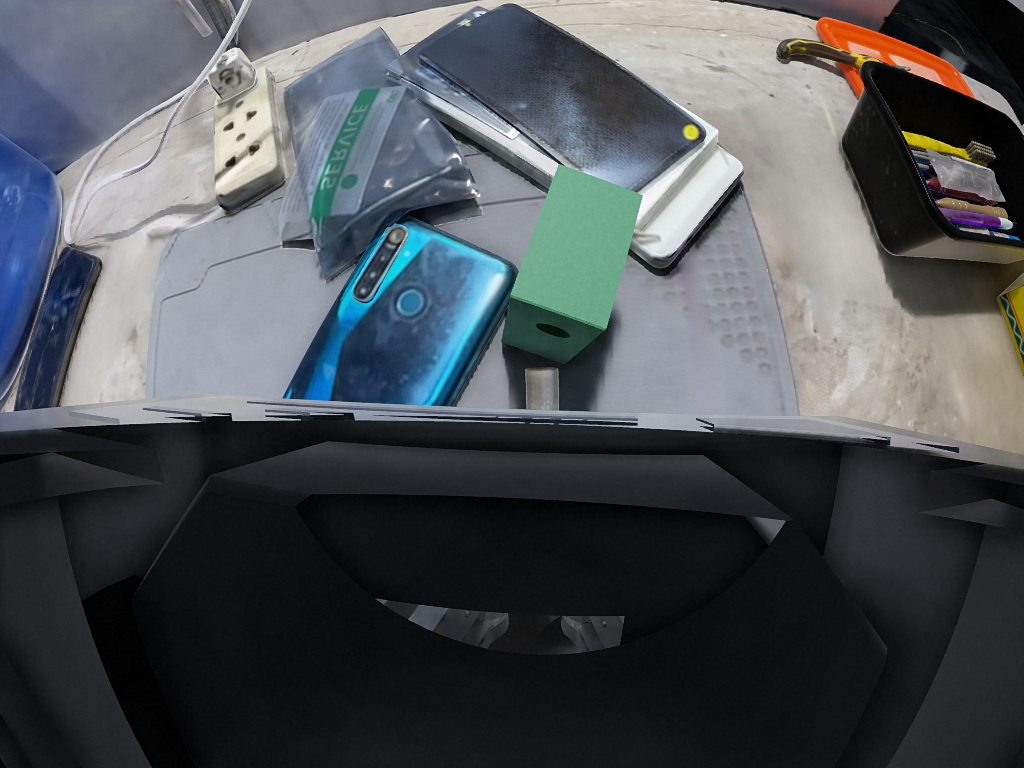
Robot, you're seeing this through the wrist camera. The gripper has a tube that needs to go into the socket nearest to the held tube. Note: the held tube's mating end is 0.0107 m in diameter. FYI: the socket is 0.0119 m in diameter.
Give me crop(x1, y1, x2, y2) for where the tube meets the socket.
crop(490, 290, 640, 440)
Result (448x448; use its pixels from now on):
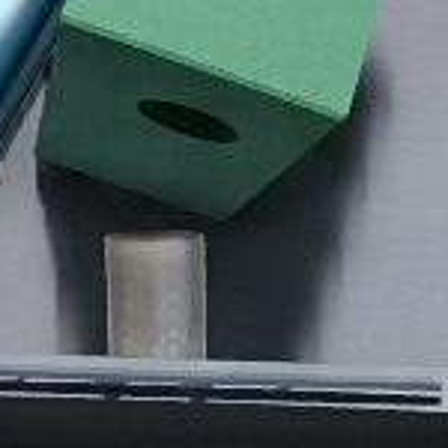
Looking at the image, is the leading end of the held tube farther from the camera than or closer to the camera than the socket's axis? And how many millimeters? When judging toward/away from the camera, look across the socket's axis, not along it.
0.3 mm farther
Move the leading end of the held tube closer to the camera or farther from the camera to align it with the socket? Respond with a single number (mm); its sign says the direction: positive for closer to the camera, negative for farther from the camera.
+0.3
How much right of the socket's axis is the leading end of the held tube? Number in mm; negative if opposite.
+0.5
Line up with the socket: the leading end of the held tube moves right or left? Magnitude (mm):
0.5 mm left
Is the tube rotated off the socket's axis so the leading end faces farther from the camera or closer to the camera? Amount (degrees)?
3° closer
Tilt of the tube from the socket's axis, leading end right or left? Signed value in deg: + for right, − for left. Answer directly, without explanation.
-20
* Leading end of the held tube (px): (154, 236)
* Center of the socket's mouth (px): (187, 121)
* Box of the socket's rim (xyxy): [136, 99, 239, 142]
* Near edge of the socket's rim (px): (192, 107)
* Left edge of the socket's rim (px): (136, 104)
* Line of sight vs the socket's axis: 75°
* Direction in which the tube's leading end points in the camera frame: [-0.02, -1.00, 0.08]
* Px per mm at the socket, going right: 9.0
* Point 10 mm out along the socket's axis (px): (160, 205)
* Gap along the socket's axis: 13.4 mm
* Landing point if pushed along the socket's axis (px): (191, 123)
